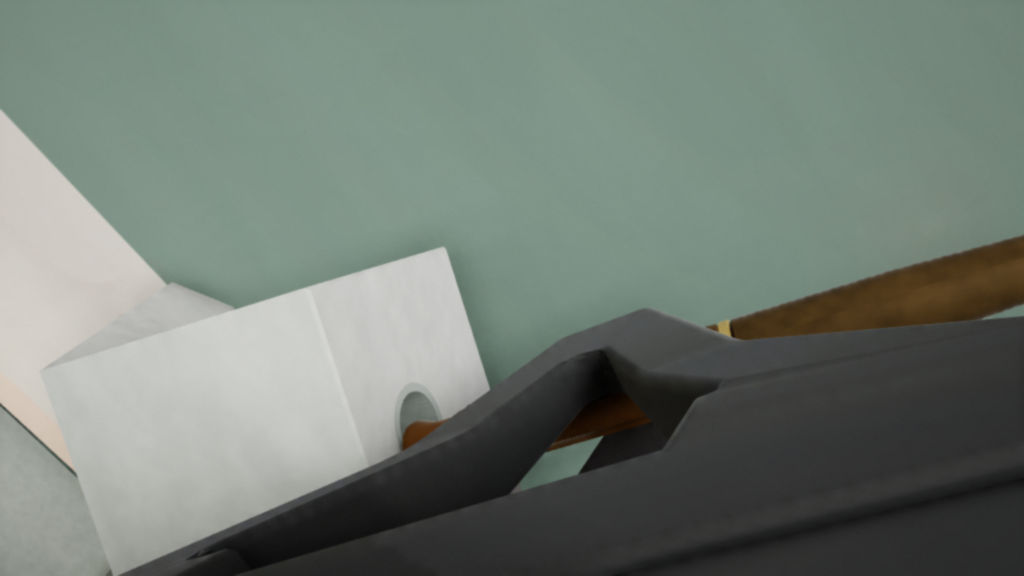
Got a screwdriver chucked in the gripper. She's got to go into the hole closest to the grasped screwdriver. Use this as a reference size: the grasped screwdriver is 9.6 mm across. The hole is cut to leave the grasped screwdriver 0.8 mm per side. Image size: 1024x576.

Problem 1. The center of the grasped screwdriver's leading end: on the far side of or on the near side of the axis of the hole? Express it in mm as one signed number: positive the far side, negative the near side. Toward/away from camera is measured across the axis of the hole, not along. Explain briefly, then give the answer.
Leading end at (419, 454), hole at (420, 427)
Gap along the axis ≈ 1.4 mm
Pushed straight in, it lands at (411, 455)
Its miss has a component of 13.8 px to the near side
Scale that way ≈ 3.59 px/mm
Offset = 13.8 / 3.59 = 3.8 mm
Answer: -3.8
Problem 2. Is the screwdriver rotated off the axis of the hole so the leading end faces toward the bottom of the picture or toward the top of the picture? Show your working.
Leading end at (419, 454)
50 mm back along its center line: (753, 351)
If it were straight, that would be at (764, 389)
The difference has a component of 38.9 px toward the top of the picture
At about 8.3 px/mm, that's 38.9 / 8.3 = 4.7 mm
Its back end leans asin(4.7 / 50) = 5° that way, so its leading end points toward the bottom of the picture
Answer: Down
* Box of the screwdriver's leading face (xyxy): [399, 422, 437, 486]
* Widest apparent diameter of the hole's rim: 74 px
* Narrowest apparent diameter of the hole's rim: 39 px
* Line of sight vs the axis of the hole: 58°
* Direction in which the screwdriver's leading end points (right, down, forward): [-0.87, 0.33, 0.37]
